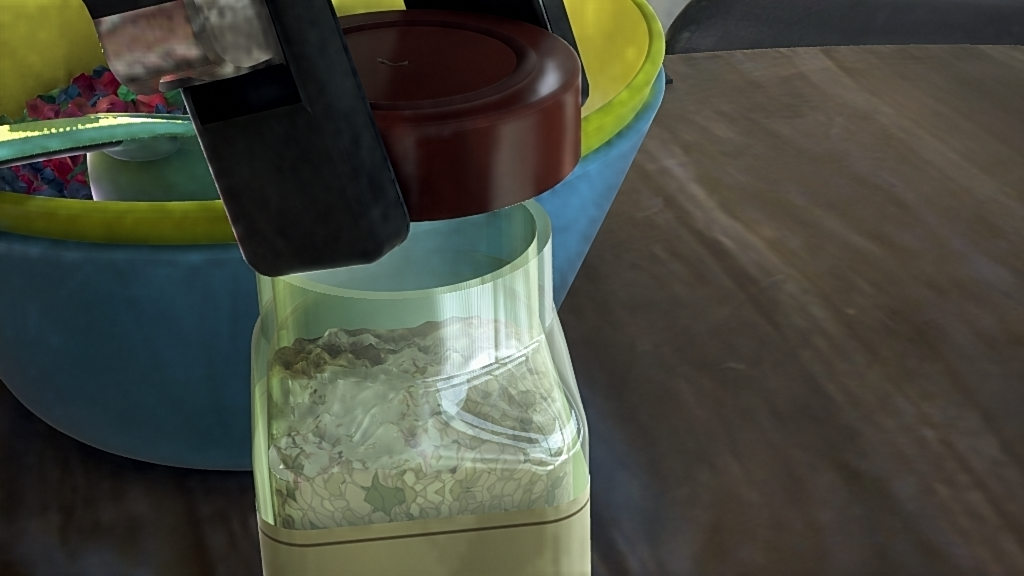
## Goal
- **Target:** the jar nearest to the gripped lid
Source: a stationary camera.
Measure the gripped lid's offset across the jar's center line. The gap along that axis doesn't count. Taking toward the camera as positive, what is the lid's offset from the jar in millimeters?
-10.2 mm
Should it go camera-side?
Yes.
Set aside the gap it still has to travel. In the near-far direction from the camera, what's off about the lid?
It's too far from the camera.
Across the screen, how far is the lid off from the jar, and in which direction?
1.7 mm to the right
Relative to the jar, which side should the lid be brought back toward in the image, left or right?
Left
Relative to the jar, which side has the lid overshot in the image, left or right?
Right
